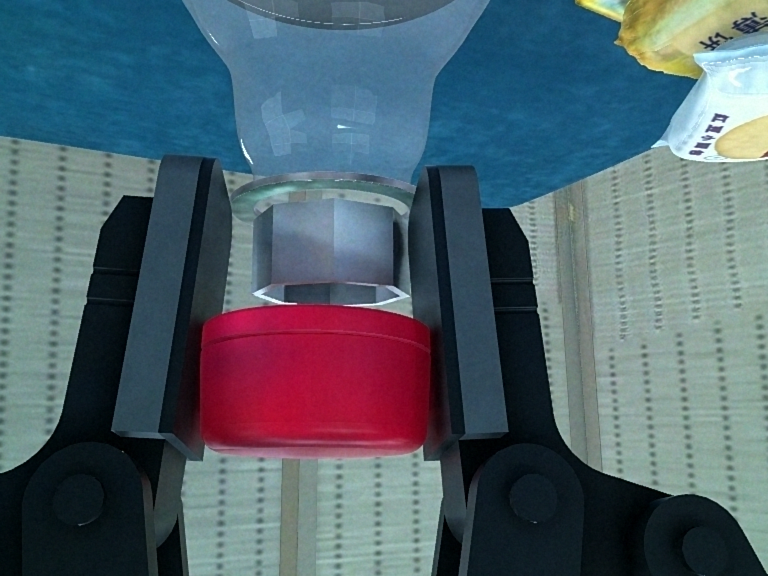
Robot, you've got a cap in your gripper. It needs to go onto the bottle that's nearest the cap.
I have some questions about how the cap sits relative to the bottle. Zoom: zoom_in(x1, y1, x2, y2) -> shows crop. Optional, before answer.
zoom_in(110, 110, 560, 560)
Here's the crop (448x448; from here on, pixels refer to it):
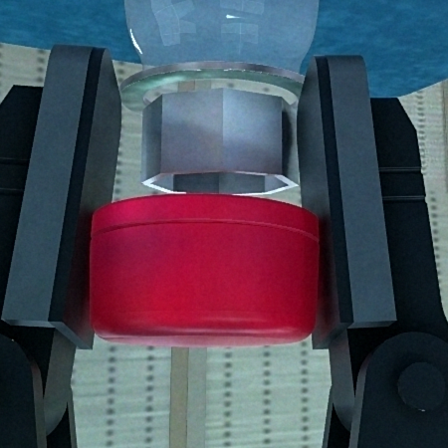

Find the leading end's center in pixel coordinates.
(207, 221)

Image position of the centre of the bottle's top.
(220, 184)

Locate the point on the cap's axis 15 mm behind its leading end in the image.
(204, 333)

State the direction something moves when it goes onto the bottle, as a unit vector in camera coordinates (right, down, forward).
[0.00, -0.98, 0.18]

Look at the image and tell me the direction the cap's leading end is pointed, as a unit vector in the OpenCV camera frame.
[0.00, -0.96, 0.28]

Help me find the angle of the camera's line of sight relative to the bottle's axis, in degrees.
80.3 degrees

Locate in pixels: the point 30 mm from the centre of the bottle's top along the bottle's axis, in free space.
(218, 377)

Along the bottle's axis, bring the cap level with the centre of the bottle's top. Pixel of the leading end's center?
(207, 165)

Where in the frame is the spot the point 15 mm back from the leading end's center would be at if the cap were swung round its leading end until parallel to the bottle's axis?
(205, 333)

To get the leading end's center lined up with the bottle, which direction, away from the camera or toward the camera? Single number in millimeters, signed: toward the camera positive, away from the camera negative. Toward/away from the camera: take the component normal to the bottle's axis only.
-15.3

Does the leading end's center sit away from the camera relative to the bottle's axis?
No

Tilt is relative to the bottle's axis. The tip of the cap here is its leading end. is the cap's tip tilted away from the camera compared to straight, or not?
yes

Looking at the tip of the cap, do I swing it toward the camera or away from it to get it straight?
Toward

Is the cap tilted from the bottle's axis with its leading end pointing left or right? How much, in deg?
Right, 0.7 degrees

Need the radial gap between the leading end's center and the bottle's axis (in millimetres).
15.4 mm
